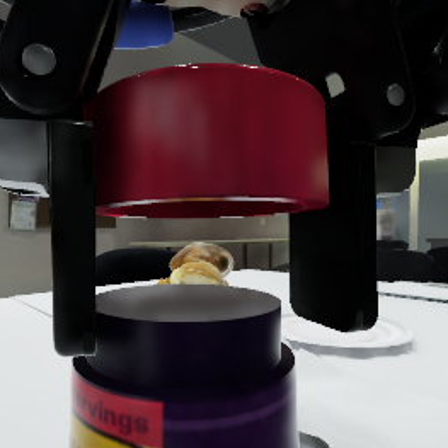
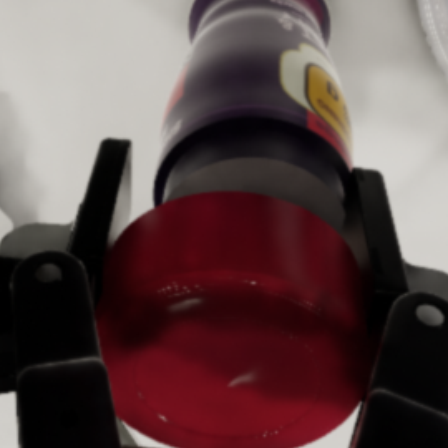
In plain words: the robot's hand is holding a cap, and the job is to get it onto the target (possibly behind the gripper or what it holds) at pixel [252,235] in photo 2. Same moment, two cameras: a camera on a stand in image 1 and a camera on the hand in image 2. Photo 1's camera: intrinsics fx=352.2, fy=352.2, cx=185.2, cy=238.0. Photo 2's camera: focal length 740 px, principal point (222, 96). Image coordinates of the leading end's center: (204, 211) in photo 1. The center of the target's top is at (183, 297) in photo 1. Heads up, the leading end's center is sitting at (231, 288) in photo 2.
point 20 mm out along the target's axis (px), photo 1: (183, 207)
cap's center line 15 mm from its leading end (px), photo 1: (203, 142)
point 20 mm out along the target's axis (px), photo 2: (250, 302)
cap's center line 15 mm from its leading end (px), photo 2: (228, 351)
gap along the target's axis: 19.1 mm
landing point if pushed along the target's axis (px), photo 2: (235, 225)
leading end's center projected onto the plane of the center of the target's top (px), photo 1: (204, 298)
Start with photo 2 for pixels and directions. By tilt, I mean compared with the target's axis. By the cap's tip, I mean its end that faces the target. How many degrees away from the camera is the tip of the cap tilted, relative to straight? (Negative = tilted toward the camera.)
-2°
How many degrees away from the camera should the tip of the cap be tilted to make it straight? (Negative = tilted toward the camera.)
2°
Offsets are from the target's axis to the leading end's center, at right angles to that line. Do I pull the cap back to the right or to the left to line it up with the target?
right
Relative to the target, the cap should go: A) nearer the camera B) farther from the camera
B
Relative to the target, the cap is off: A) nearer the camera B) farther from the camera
A
